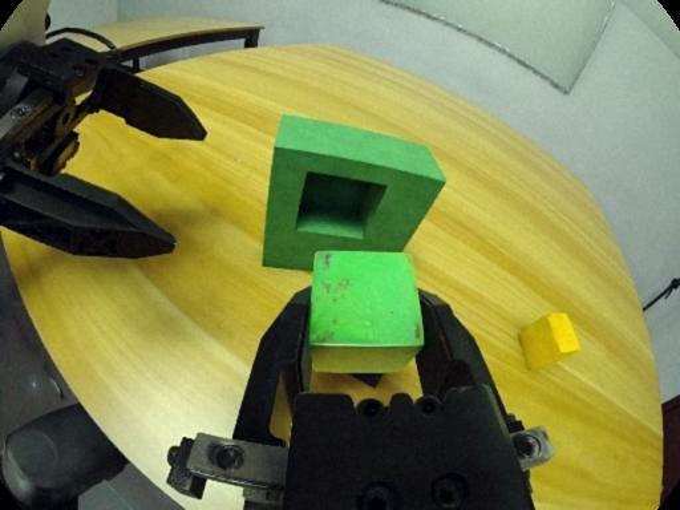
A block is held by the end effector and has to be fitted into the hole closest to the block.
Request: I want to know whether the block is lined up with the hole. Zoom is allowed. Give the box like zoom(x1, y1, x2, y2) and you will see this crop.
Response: zoom(180, 110, 510, 440)
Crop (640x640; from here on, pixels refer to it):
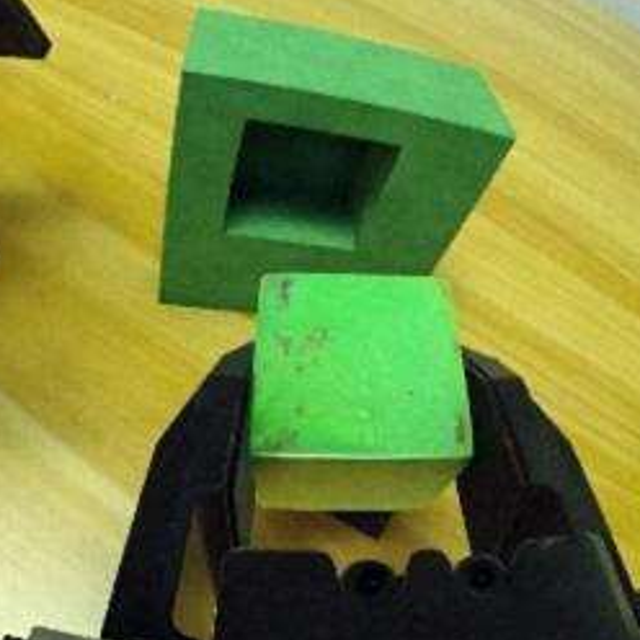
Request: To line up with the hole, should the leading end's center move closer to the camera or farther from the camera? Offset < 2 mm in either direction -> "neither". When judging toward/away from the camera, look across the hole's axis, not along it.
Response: neither
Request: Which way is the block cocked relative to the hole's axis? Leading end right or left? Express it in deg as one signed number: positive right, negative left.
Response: 5
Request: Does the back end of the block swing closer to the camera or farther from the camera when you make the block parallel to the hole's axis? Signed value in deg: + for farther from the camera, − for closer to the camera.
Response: -1
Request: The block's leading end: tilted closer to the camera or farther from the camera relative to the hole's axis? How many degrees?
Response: Closer, 1°
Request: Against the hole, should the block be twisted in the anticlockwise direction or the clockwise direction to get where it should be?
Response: clockwise
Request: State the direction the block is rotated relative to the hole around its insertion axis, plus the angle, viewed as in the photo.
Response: counterclockwise, 13°
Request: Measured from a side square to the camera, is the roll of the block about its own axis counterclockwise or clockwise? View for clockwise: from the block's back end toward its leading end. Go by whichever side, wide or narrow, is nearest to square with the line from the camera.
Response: Clockwise
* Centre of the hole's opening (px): [307, 191]
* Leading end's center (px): [348, 324]
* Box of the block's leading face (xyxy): [260, 270, 451, 364]
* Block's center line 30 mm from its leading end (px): [352, 446]
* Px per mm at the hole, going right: 3.4
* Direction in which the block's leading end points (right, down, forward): [0.01, -0.80, 0.60]
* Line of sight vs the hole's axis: 42°
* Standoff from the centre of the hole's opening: 48.0 mm
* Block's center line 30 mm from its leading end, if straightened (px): [363, 444]
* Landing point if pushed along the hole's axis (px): [330, 186]
